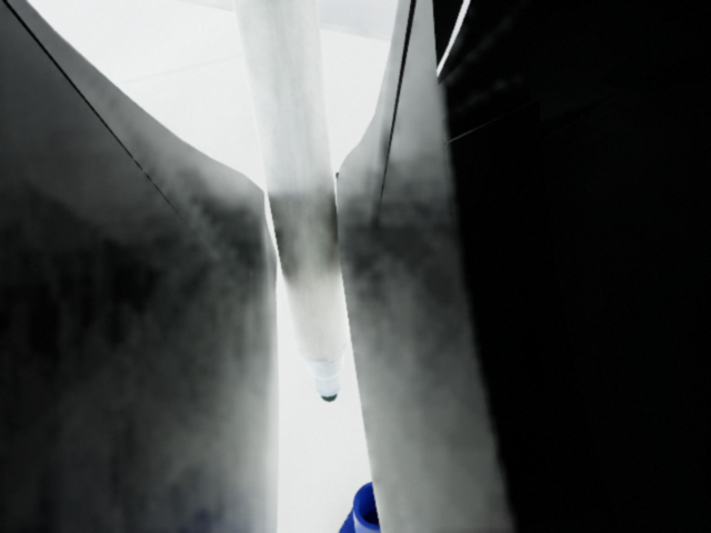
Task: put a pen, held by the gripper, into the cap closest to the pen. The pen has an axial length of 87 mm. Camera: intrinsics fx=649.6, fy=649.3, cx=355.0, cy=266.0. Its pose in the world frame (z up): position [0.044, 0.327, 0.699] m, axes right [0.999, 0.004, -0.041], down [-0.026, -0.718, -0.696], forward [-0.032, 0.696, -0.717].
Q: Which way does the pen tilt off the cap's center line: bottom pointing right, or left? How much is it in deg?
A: 0.6° right
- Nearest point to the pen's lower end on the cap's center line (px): (377, 484)
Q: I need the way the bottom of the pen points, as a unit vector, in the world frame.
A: [0.02, -0.08, -1.00]
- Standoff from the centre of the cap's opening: 7.5 mm
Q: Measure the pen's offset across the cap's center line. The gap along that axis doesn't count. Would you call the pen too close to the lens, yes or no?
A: No
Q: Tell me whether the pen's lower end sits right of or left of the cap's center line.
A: Left
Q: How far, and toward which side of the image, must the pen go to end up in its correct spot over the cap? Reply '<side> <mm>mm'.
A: right 7.0mm
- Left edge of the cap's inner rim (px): (357, 506)
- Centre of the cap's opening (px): (378, 504)
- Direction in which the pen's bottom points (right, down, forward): [0.06, 0.75, 0.66]
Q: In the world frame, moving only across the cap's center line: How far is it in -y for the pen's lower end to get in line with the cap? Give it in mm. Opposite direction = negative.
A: 17.2
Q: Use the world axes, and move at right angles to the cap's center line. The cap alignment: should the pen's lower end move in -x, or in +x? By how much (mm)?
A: 8.6 mm +x
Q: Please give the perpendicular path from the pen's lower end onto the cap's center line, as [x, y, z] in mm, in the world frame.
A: [8.6, -17.2, 0.0]
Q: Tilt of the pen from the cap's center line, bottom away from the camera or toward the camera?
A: Toward
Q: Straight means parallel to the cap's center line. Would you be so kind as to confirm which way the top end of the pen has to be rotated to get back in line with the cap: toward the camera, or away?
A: Toward
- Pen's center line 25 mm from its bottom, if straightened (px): (319, 312)
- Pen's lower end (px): (329, 398)
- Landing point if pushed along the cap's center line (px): (332, 419)
